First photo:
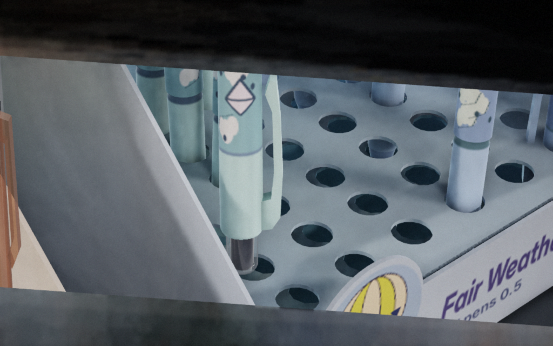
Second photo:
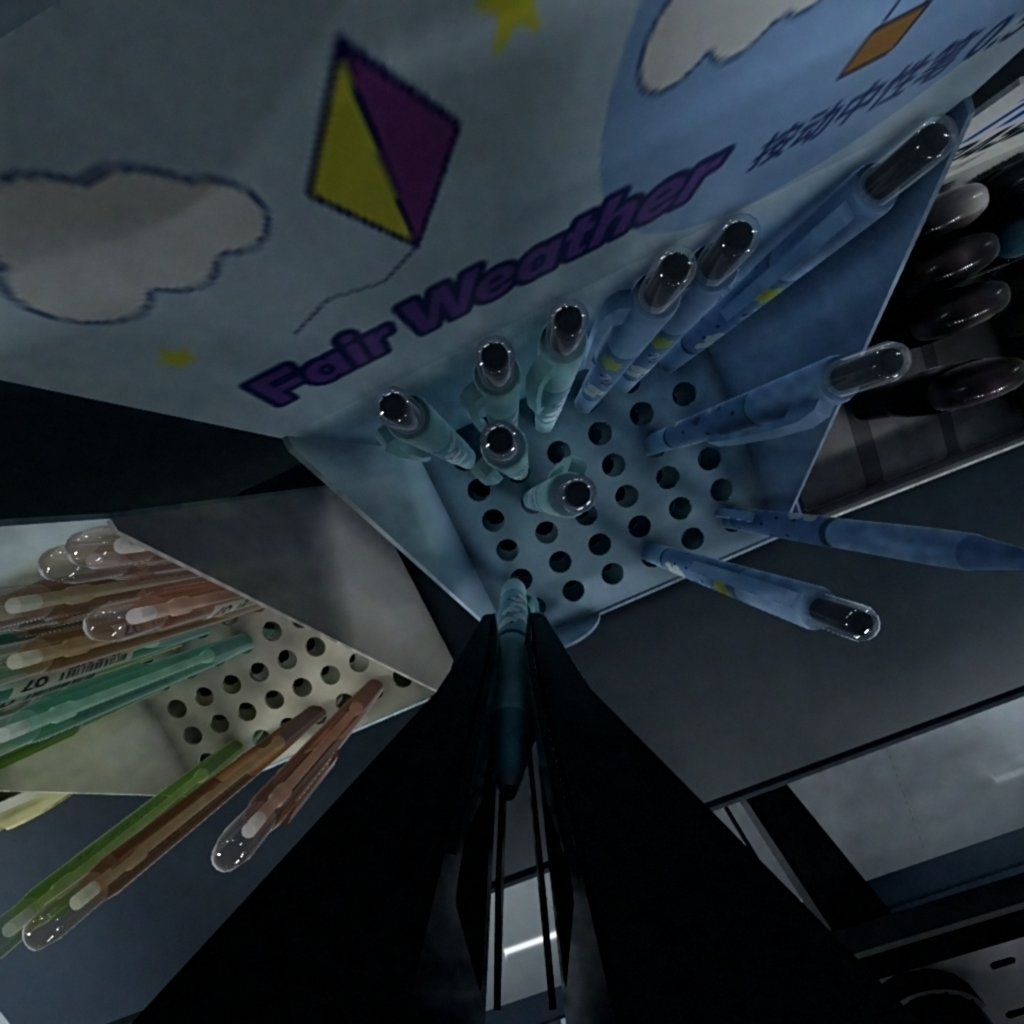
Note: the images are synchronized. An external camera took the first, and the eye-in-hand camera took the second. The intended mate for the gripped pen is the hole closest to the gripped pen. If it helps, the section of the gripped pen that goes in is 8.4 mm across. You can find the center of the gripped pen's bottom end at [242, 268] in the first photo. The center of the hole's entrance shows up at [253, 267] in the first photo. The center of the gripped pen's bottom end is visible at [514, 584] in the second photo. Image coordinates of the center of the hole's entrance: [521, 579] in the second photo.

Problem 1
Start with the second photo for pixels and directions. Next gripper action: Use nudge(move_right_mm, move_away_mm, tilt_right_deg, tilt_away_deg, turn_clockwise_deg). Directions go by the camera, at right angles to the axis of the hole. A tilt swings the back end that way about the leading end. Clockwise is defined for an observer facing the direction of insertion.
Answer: nudge(3.7, -2.3, -1, 8, 0)
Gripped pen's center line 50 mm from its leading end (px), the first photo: [239, 99]
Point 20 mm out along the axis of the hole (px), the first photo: [254, 208]
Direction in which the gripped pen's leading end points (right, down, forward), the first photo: [0.00, 0.88, 0.48]
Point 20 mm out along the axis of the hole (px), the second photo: [521, 593]
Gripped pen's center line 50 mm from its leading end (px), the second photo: [513, 611]
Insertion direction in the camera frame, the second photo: [0.03, -0.14, 0.99]
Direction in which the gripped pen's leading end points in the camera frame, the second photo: [0.01, 0.00, 1.00]
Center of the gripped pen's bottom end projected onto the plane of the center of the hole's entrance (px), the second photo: [514, 583]
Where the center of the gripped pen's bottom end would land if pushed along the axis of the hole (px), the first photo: [242, 275]

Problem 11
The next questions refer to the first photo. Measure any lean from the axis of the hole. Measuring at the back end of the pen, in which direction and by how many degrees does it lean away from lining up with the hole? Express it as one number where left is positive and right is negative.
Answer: +2°

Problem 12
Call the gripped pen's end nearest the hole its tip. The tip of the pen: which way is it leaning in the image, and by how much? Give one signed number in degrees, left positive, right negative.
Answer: -2°

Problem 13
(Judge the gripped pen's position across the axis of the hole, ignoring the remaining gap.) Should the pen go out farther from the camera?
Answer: Yes

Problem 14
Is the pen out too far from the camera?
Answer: No
